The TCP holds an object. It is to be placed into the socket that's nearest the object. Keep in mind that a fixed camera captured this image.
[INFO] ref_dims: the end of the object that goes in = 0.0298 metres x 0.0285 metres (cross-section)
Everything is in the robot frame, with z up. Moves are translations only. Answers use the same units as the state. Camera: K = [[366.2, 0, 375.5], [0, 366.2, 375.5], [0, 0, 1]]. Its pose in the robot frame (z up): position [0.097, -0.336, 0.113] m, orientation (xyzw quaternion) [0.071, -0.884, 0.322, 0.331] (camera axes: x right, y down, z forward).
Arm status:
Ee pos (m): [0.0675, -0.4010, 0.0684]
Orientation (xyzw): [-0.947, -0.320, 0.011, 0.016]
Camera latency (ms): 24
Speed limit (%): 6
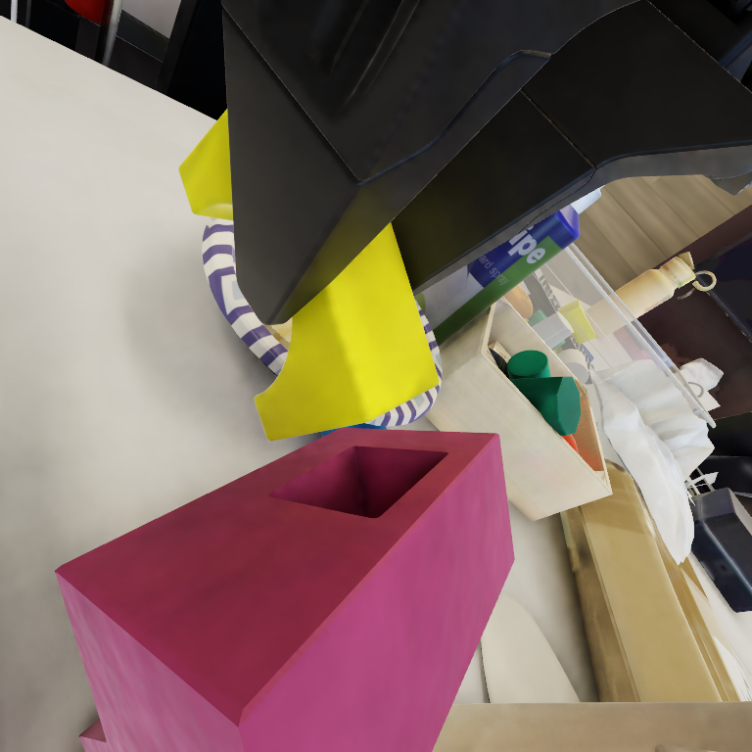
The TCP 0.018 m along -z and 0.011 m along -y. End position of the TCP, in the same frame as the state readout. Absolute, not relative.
[0.0675, -0.4120, 0.0504]
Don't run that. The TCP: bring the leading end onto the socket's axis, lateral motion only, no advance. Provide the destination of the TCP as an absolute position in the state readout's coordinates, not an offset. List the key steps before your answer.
Now at [0.0675, -0.4010, 0.0684]
Move by [0.0006, -0.0007, -0.0017]
x: 0.0675 + 0.0006 = 0.0681
y: -0.4010 - 0.0007 = -0.4017
z: 0.0684 - 0.0017 = 0.0667
Answer: [0.0681, -0.4017, 0.0667]
